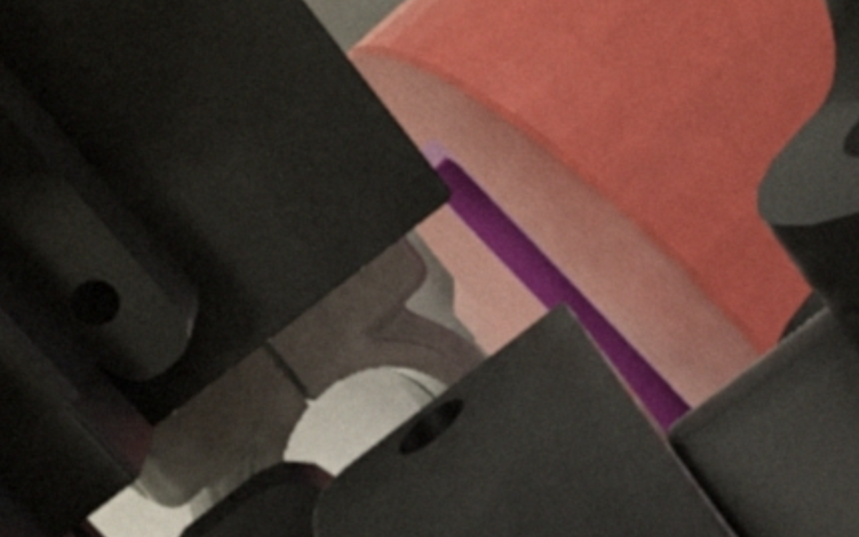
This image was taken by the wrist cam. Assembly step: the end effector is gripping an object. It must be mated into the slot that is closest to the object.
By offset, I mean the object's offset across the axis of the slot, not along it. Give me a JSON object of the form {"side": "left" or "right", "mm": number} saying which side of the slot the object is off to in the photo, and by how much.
{"side": "left", "mm": 5.7}
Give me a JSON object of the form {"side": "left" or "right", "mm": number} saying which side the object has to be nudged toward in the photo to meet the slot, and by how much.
{"side": "right", "mm": 5.7}
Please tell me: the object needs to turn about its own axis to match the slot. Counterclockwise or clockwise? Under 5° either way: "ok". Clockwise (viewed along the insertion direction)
counterclockwise
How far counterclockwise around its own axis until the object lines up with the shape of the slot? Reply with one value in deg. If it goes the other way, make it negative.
14
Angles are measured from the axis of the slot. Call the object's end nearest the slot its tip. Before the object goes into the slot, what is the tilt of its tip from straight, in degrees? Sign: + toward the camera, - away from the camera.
-10°
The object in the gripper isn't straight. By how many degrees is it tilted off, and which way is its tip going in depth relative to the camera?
10°, tip away from the camera
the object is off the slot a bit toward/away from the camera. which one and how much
toward, 4.7 mm
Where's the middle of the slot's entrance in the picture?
[586, 325]
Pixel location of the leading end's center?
[486, 357]
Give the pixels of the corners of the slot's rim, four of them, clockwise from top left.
[447, 152], [763, 482], [708, 476], [424, 180]
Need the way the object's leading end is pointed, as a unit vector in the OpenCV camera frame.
[0.66, -0.64, 0.39]
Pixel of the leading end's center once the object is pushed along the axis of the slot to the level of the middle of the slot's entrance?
[559, 285]
